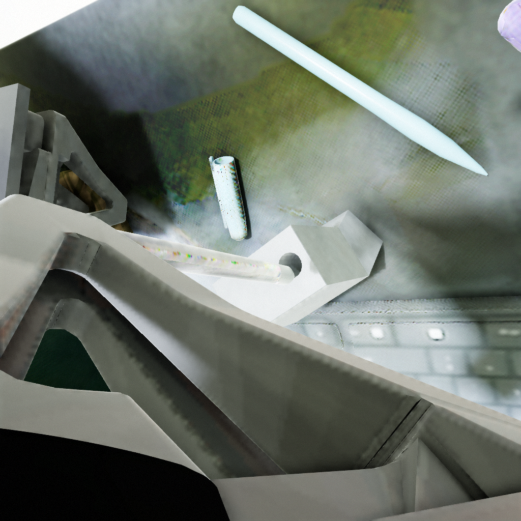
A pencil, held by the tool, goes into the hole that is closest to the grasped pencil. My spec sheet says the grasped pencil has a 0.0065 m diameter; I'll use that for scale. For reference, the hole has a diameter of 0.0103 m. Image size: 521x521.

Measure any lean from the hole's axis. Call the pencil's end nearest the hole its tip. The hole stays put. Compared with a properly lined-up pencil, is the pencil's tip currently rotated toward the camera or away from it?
The tip is rotated 3° away from the camera.
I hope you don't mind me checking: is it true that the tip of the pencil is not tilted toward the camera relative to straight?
Yes
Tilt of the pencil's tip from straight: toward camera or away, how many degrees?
Away, 3°
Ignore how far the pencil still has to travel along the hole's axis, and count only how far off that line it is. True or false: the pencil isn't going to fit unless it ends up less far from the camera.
False
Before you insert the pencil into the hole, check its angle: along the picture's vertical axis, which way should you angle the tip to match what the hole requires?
Up
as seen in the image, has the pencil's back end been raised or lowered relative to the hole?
it's been raised.
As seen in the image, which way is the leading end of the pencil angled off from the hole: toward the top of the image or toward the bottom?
bottom
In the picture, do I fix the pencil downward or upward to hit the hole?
Fix it upward in the picture.
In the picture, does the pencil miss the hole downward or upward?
It misses downward in the picture.
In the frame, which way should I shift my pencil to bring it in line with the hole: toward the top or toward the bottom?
top
